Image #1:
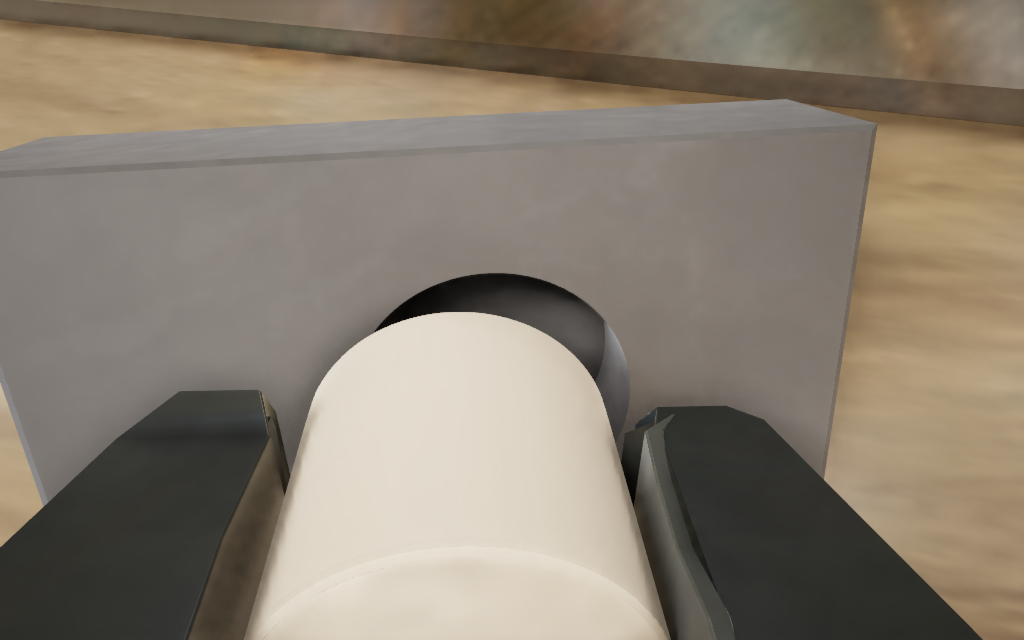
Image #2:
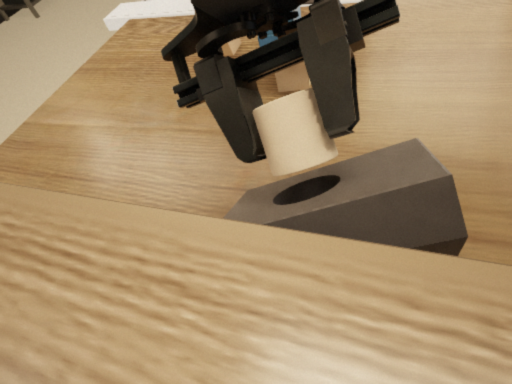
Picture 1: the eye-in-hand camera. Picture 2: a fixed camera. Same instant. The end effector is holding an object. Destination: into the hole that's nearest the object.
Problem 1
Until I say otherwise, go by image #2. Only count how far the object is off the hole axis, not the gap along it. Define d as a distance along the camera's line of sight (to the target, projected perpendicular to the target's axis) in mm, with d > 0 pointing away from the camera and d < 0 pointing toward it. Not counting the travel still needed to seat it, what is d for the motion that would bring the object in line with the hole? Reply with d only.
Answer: 3.3
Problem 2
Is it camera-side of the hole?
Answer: Yes.
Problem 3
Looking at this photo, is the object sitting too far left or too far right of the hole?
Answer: It's sitting too far right.
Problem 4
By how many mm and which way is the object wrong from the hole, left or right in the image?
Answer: 3.4 mm right
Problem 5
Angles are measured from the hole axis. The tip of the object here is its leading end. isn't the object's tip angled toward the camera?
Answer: yes
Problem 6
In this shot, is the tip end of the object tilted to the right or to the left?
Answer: It's tilted to the left.
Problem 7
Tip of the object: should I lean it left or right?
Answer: Right.
